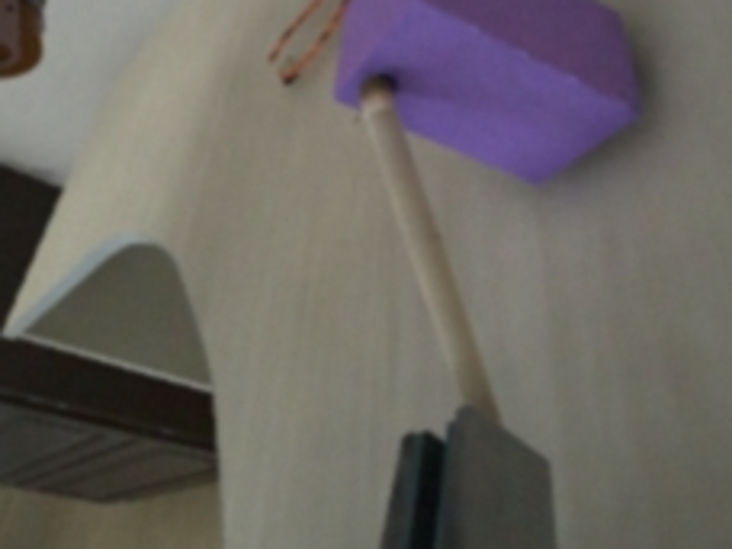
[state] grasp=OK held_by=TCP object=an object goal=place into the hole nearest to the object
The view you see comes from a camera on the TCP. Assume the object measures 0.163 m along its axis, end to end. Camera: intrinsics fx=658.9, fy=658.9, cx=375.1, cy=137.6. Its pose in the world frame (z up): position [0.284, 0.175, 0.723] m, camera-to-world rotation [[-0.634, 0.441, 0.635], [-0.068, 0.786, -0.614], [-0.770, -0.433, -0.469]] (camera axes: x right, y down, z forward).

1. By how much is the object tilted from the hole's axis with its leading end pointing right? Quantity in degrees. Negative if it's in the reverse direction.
-19
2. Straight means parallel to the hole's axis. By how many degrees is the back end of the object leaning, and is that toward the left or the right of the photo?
19°, toward the right.
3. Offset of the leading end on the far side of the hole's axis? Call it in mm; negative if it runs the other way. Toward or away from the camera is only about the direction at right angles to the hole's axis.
-3.0
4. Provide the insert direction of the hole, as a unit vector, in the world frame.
[0.00, -1.00, 0.00]
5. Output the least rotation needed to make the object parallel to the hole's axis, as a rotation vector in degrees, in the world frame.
[18, 0, -9]
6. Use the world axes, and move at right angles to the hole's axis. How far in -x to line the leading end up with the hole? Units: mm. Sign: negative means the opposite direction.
-0.4
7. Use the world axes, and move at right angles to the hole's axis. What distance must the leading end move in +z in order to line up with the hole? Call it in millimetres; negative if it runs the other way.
-4.6
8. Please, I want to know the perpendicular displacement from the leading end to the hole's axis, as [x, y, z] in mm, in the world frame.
[0.4, 0.0, -4.6]
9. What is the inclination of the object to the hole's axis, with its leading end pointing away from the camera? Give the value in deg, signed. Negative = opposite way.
-4
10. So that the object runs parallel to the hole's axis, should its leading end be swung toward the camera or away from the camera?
away
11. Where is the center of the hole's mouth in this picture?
(381, 86)
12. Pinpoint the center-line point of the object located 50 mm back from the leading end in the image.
(423, 239)
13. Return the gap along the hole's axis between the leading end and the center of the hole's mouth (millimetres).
1.0 mm
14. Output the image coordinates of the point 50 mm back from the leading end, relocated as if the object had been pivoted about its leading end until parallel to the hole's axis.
(353, 238)
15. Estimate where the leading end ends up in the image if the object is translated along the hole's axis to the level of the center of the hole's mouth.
(370, 78)
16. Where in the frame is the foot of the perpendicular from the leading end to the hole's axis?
(381, 89)
